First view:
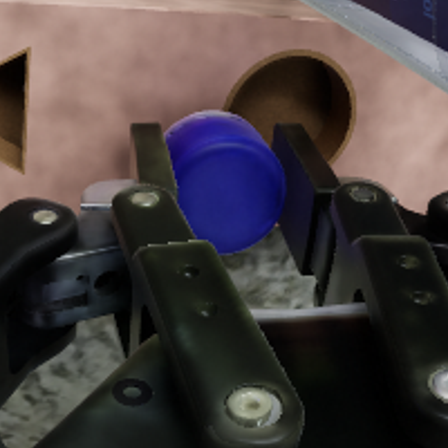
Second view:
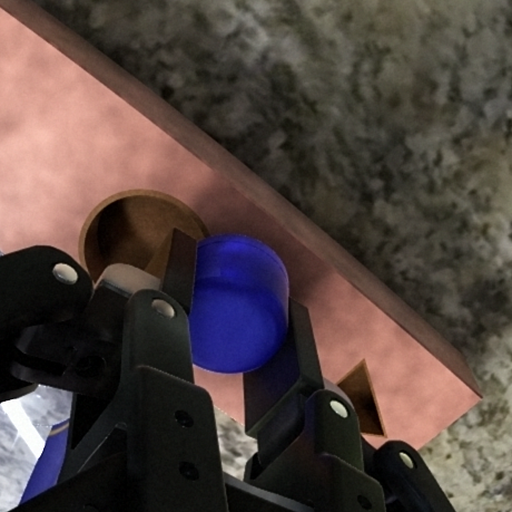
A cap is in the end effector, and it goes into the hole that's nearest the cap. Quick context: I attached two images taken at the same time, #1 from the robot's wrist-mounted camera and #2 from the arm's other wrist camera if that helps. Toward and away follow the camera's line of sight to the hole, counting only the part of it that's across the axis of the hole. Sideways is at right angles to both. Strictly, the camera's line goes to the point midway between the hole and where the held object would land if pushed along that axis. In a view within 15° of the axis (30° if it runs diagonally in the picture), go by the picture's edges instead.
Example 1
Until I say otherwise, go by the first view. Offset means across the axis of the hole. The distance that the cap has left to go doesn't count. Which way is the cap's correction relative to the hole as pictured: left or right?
Right
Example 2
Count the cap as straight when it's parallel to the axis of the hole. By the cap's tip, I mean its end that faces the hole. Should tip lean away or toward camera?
toward
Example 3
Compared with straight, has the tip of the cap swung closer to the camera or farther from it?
farther
